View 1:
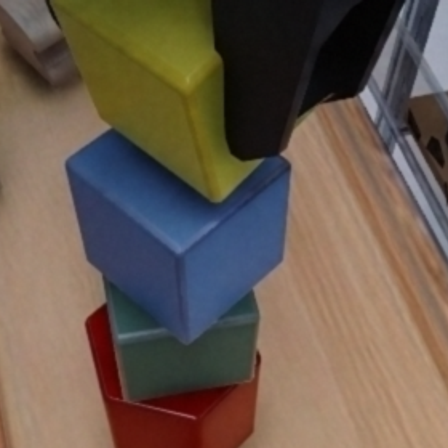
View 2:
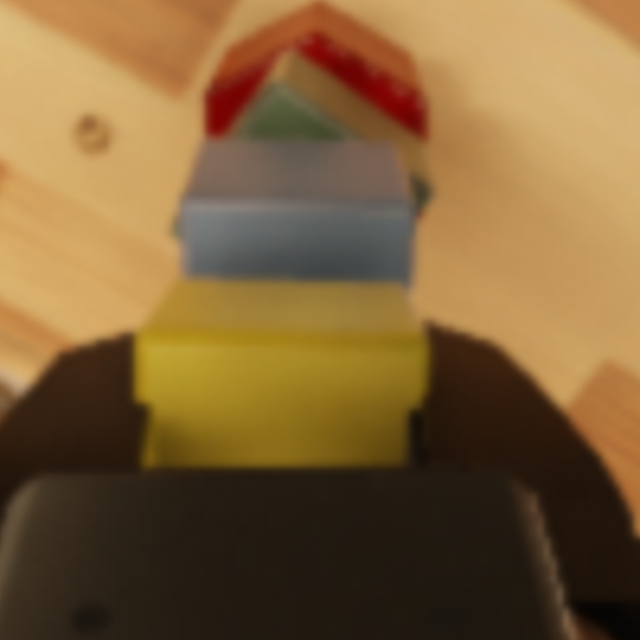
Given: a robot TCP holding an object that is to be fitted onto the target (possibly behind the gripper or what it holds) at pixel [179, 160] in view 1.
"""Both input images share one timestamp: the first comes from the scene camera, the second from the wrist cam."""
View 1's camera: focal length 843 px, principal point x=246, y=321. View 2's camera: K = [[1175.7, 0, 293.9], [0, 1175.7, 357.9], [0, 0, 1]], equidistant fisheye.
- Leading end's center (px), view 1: x=215, y=107
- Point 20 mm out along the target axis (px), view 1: x=178, y=72
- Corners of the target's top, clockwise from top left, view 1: x=60, y=159, x=178, y=77, x=295, y=161, x=179, y=256
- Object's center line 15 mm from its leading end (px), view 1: x=201, y=45
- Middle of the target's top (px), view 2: x=295, y=310
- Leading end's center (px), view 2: x=285, y=396
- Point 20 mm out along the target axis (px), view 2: x=283, y=383
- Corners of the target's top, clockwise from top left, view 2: x=176, y=197, x=418, y=203, x=407, y=417, x=184, y=408
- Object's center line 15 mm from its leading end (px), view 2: x=280, y=434
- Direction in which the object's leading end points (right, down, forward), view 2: [0.03, -0.24, 0.97]
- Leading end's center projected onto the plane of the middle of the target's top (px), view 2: x=290, y=369
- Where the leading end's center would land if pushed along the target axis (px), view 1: x=213, y=138
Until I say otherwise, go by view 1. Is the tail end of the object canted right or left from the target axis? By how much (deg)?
Left, 10°
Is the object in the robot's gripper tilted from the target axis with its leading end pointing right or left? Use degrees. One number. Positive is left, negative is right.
-10
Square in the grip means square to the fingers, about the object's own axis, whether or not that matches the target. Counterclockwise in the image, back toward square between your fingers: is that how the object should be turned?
Yes
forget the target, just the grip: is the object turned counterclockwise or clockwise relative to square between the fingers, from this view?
clockwise
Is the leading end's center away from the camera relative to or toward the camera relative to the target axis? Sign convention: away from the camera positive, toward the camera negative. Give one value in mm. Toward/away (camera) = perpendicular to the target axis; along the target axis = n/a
5.5
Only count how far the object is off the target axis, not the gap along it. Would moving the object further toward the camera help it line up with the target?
Yes
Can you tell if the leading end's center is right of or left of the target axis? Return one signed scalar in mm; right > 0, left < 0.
6.1
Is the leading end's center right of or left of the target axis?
Right
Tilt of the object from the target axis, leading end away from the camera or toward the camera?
Away
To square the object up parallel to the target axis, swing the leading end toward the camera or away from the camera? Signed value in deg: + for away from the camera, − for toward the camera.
-7
